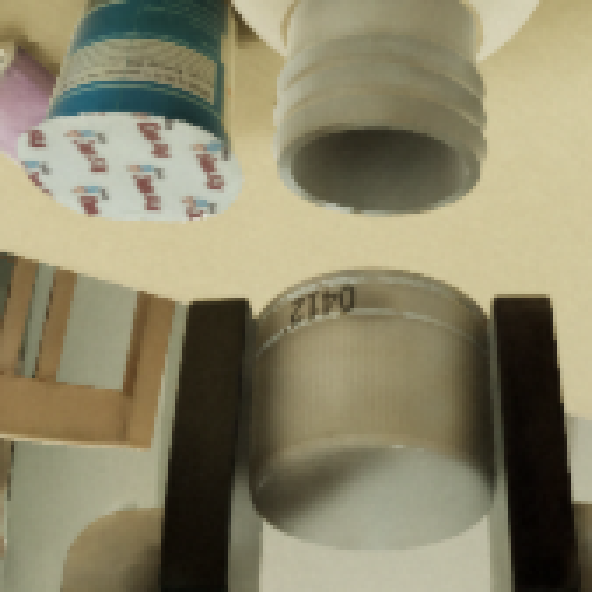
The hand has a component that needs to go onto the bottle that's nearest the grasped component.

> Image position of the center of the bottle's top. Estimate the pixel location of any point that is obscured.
[379, 172]
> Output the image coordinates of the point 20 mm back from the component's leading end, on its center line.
[372, 481]
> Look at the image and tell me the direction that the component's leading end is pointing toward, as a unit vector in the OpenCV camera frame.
[0.00, -0.82, 0.57]
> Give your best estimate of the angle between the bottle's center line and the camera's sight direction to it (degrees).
62°
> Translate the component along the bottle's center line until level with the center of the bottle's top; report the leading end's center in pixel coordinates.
[376, 225]
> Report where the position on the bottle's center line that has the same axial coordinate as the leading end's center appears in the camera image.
[375, 307]
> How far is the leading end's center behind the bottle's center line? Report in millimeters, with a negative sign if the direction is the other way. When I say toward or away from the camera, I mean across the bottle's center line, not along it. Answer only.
+15.6
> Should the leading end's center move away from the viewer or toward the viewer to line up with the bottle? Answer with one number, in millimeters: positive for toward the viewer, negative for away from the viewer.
+15.6
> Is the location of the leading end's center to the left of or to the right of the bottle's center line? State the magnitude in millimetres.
left, 0.2 mm
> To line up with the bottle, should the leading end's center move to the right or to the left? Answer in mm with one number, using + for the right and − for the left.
+0.2
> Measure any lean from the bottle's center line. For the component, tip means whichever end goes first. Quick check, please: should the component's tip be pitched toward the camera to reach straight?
Yes
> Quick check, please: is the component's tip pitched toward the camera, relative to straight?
No
